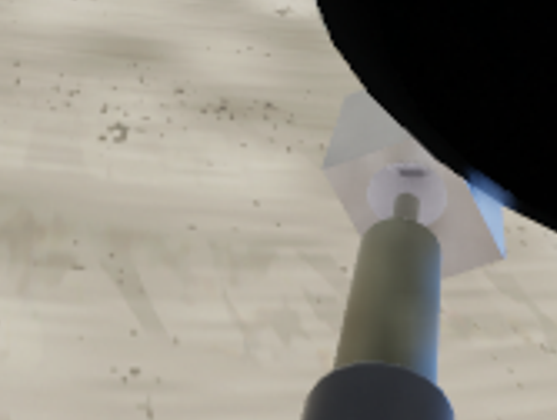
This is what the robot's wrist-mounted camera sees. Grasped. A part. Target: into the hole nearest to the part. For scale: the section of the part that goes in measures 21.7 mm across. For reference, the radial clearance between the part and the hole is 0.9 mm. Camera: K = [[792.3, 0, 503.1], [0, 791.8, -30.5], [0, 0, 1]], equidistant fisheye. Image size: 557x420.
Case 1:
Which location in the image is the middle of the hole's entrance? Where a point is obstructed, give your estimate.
x=407, y=196

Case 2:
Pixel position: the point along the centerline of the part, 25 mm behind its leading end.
x=400, y=249

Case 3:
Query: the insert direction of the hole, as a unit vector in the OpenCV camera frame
[-0.04, -0.28, 0.96]

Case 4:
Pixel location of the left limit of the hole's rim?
x=367, y=191

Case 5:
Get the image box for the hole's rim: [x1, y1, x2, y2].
[367, 162, 447, 228]

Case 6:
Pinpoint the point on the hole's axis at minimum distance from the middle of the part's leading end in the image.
x=406, y=203

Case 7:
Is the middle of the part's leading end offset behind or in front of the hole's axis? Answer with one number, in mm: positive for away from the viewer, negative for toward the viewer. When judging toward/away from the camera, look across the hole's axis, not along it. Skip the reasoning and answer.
0.3

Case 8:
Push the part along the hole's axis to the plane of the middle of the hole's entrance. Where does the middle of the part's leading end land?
x=407, y=197

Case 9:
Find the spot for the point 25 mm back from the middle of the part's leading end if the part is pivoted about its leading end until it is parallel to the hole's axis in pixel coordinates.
x=401, y=254

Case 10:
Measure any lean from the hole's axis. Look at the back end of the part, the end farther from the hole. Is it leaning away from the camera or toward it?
Toward it

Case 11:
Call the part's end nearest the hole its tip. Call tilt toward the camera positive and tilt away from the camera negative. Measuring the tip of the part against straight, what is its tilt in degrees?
-4°

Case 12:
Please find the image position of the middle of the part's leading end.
x=406, y=203
